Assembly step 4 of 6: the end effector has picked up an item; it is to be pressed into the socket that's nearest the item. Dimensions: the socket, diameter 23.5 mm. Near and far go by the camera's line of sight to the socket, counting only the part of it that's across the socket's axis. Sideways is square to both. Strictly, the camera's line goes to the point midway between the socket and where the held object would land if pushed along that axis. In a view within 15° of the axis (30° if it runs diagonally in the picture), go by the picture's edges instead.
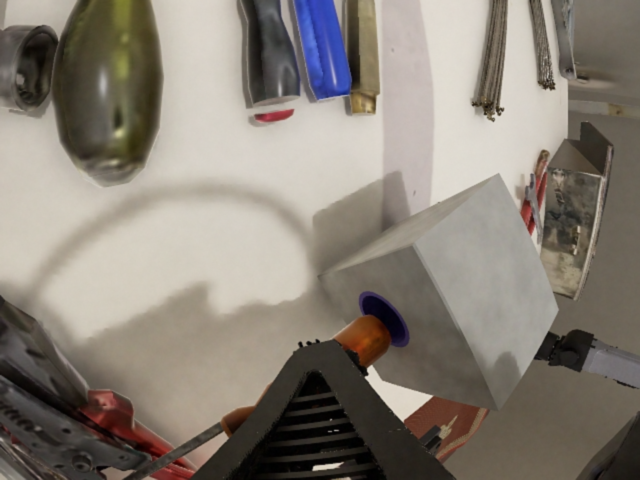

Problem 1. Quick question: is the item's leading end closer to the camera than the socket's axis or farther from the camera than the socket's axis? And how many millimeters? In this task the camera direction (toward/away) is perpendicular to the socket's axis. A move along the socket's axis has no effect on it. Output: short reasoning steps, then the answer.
Leading end at [378, 329], socket at [382, 320]
Gap along the axis ≈ 3.1 mm
Pushed straight in, it lands at [384, 324]
Its miss has a component of 2.0 px farther from the camera
Scale that way ≈ 1.12 px/mm
Offset = 2.0 / 1.12 = 1.8 mm
=> farther, 1.8 mm
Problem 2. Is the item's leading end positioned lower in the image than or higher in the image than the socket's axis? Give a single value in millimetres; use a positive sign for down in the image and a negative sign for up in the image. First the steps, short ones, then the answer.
Leading end at [378, 329], socket at [382, 320]
Gap along the axis ≈ 3.1 mm
Pushed straight in, it lands at [384, 324]
Its miss has a component of 4.2 px down in the image
Scale that way ≈ 2.55 px/mm
Offset = 4.2 / 2.55 = 1.6 mm
=> 1.6
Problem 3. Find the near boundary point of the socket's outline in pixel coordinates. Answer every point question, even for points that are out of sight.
[393, 310]
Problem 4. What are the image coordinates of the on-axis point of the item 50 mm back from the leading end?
[270, 410]
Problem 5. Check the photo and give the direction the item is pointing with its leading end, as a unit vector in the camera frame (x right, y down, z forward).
[0.78, -0.48, 0.40]
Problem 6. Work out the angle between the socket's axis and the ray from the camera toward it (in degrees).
64 deg
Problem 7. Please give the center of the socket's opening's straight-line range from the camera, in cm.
12.0 cm
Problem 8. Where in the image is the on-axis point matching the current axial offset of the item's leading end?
[377, 325]
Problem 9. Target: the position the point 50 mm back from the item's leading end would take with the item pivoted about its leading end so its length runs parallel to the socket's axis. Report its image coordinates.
[271, 410]
